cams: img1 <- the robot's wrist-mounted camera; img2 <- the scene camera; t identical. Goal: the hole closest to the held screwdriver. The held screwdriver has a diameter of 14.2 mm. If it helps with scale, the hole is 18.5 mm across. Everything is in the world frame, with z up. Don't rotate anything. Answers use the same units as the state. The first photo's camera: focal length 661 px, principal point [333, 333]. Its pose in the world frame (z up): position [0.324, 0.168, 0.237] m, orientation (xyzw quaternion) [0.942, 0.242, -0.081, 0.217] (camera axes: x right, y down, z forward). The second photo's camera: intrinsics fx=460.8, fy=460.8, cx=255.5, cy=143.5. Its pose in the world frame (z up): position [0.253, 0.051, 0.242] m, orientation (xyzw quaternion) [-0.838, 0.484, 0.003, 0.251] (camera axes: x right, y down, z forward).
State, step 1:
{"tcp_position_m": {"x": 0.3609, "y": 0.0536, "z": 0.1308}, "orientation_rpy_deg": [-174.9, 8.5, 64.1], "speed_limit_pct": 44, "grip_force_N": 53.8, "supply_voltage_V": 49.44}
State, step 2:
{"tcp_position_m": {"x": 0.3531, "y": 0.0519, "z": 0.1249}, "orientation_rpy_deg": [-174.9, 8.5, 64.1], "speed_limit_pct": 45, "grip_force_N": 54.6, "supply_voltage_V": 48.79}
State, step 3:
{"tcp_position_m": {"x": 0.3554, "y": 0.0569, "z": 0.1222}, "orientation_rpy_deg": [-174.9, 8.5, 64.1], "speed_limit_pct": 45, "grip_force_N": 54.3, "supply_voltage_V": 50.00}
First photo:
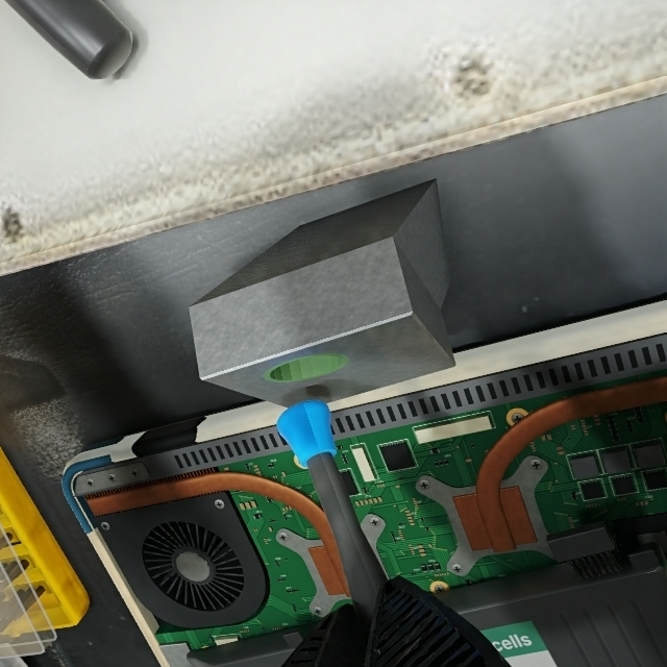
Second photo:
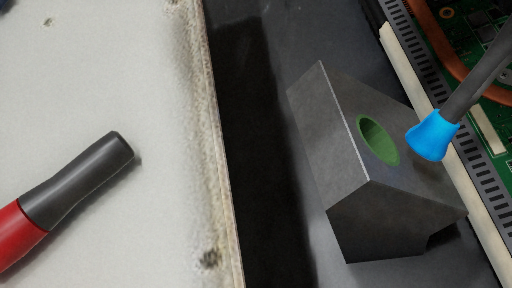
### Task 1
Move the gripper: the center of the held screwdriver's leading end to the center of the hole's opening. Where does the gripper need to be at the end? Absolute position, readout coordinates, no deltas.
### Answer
{"x": 0.3514, "y": 0.0706, "z": 0.1244}

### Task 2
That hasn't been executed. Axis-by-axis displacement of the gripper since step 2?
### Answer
{"x": 0.0023, "y": 0.0050, "z": -0.0027}

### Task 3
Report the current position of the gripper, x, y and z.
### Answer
{"x": 0.3554, "y": 0.0569, "z": 0.1222}
